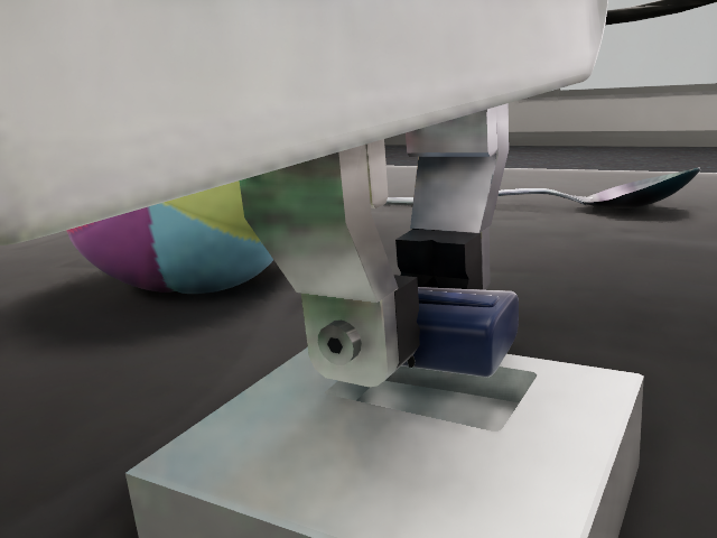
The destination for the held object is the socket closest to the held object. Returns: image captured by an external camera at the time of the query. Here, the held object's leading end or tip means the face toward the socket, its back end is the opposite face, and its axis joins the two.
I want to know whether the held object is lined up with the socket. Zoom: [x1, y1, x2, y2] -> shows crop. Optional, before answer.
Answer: [250, 100, 610, 460]
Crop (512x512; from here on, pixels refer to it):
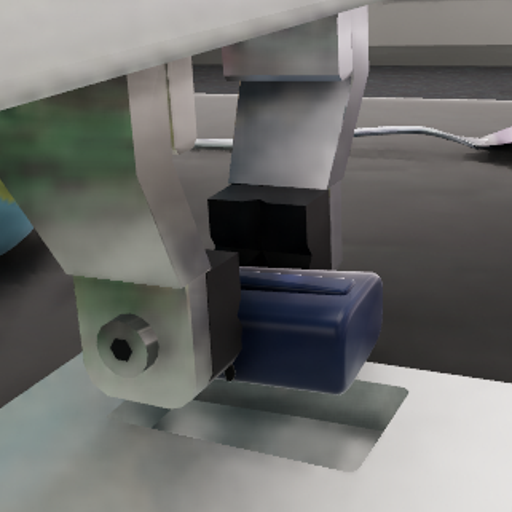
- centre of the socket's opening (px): (257, 404)
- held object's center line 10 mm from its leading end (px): (241, 296)
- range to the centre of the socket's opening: 14.6 cm
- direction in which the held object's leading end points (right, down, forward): [0.07, 0.95, 0.29]
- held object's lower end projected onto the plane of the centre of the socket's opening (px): (246, 387)
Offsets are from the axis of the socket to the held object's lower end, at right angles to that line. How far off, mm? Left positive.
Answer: 1.6 mm
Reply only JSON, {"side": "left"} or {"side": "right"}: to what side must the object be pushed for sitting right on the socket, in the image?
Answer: {"side": "right"}
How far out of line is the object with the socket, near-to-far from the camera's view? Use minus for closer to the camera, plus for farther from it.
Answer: +5.8 mm
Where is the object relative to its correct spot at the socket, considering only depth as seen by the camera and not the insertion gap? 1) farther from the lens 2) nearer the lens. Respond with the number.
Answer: 1
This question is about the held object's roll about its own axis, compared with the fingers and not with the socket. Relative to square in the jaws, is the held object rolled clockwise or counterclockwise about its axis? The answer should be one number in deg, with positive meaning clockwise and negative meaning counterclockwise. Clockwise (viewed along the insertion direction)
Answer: -6
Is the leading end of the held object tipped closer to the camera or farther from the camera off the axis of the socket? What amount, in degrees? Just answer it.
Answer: 0 deg
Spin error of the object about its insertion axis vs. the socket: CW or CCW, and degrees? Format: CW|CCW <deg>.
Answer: CCW 4
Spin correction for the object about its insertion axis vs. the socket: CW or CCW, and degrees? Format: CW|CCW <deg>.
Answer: CW 4
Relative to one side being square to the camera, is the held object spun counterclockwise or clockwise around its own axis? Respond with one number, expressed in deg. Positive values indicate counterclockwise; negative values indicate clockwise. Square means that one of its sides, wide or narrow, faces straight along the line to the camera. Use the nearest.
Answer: -22
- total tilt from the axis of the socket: 0 deg
